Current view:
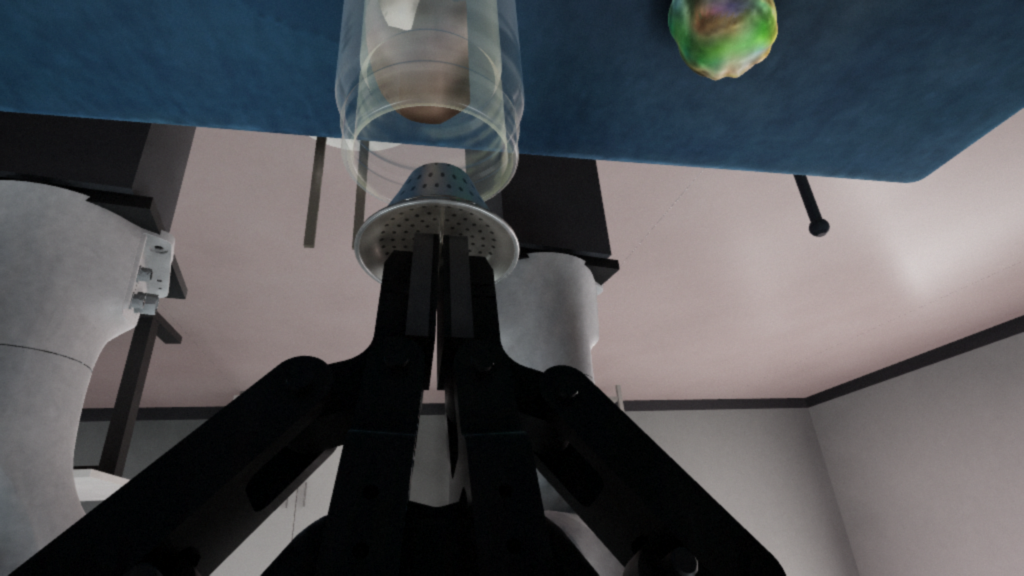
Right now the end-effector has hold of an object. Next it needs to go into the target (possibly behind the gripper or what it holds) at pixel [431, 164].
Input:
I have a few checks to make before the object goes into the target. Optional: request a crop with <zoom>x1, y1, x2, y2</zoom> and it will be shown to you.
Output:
<zoom>310, 30, 660, 380</zoom>
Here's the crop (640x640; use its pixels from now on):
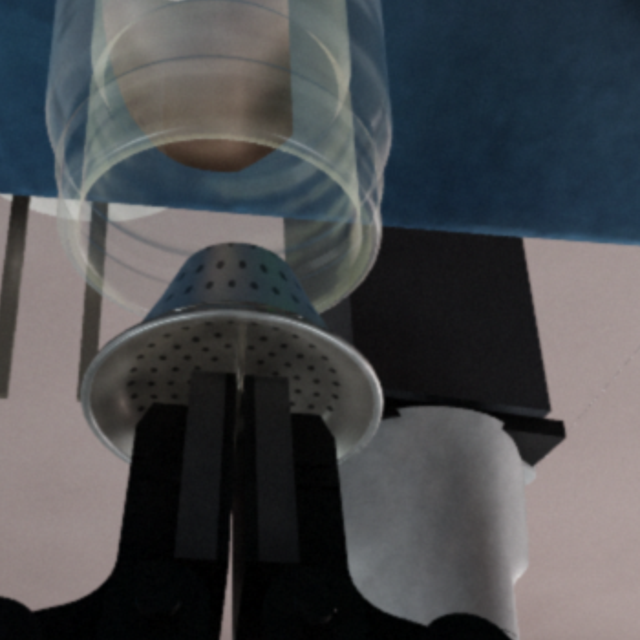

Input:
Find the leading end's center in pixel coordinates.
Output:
[237, 285]

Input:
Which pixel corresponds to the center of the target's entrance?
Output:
[223, 245]

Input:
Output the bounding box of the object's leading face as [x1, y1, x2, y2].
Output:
[174, 239, 299, 326]

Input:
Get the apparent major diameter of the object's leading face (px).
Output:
125 px

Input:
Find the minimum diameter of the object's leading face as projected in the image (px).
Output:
87 px

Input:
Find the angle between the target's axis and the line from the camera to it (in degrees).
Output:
51°

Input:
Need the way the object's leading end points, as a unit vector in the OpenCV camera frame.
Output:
[-0.06, -0.84, 0.54]

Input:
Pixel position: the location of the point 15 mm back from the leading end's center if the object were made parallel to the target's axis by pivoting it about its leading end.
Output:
[238, 359]

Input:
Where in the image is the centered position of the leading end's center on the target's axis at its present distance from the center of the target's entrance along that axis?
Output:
[223, 284]

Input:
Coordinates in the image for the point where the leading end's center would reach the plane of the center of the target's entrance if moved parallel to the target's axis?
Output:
[237, 247]

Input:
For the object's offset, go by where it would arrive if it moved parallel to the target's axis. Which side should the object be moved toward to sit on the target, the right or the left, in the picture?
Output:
left

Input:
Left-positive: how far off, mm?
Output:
-2.5 mm

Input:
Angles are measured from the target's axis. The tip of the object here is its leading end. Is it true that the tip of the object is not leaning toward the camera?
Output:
Yes

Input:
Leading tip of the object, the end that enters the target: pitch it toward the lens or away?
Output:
Toward the lens

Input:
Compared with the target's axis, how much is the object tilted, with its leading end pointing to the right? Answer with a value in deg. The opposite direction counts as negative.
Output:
1
